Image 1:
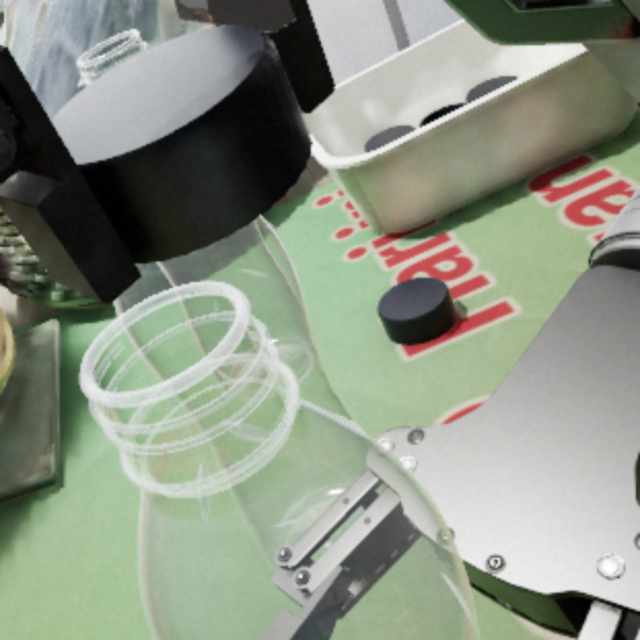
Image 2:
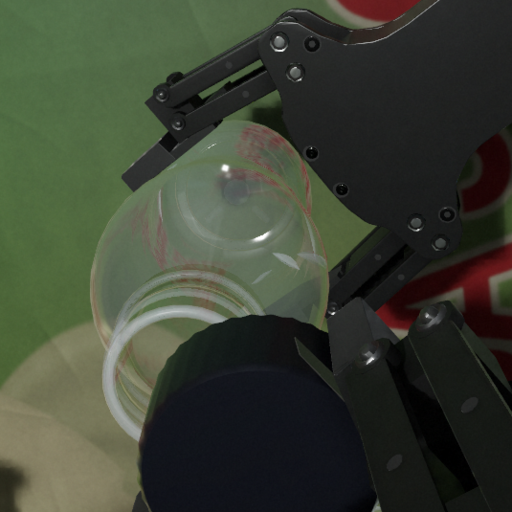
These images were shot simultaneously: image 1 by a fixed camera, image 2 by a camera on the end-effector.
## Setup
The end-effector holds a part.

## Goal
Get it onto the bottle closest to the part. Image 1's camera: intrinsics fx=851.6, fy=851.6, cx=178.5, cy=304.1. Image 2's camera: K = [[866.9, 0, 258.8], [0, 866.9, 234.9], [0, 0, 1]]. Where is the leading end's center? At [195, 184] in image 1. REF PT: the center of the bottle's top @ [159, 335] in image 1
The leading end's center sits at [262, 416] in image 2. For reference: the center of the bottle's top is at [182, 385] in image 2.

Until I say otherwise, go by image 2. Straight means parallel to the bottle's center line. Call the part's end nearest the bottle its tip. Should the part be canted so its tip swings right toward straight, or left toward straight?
Right
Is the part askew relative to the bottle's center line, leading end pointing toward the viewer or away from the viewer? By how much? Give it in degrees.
5.1° toward
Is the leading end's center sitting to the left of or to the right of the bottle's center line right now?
right
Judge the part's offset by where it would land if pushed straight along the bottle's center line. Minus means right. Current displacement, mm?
-16 mm
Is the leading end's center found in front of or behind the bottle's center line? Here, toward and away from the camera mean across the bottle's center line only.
in front
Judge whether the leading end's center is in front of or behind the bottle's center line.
in front
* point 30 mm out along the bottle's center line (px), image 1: [78, 194]
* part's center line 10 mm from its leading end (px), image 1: [169, 133]
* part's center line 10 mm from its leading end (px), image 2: [261, 448]
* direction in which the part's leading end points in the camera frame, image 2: [0.02, -0.34, 0.94]
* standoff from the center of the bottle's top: 22 mm
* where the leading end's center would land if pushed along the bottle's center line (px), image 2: [266, 367]
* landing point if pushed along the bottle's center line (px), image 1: [248, 290]
